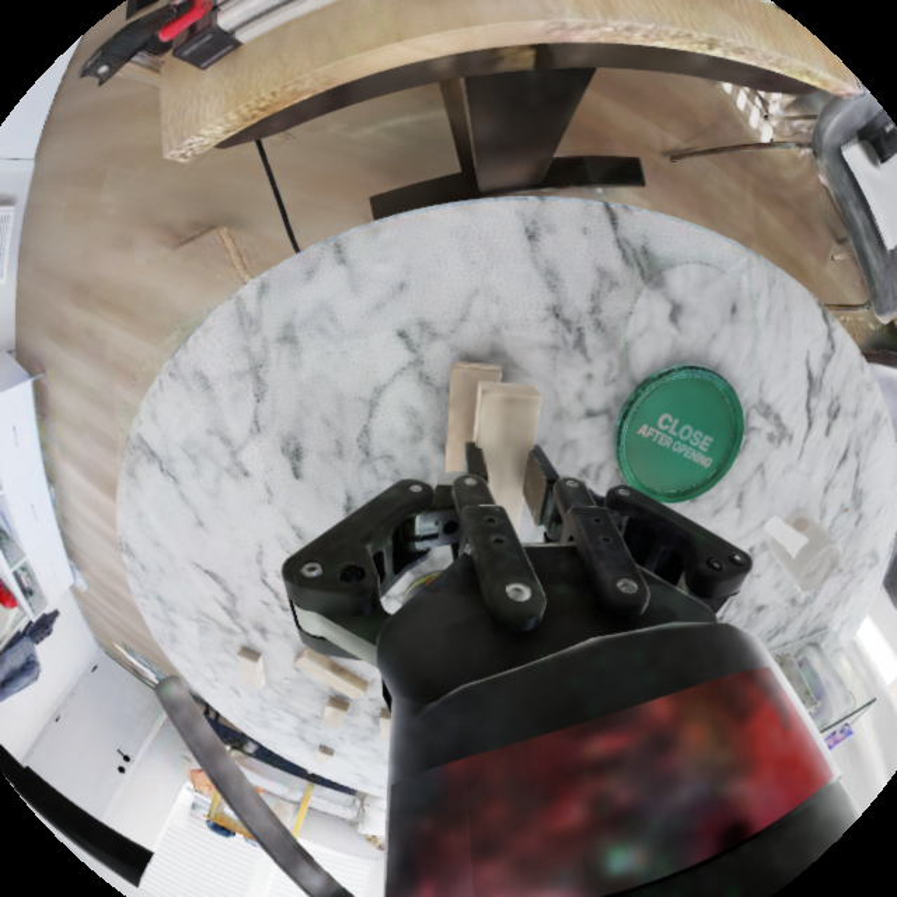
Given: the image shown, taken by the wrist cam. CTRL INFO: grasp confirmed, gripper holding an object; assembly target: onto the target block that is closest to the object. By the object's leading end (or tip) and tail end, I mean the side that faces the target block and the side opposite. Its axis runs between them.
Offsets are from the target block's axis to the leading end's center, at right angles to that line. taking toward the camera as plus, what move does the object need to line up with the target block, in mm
+1 mm
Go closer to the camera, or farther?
Closer.
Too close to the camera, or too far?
Too far.
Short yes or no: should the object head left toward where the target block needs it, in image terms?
Yes
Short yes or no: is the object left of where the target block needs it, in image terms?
No
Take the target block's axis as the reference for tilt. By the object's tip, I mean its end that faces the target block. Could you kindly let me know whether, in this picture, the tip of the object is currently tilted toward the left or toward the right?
The tip is tilted toward the left.
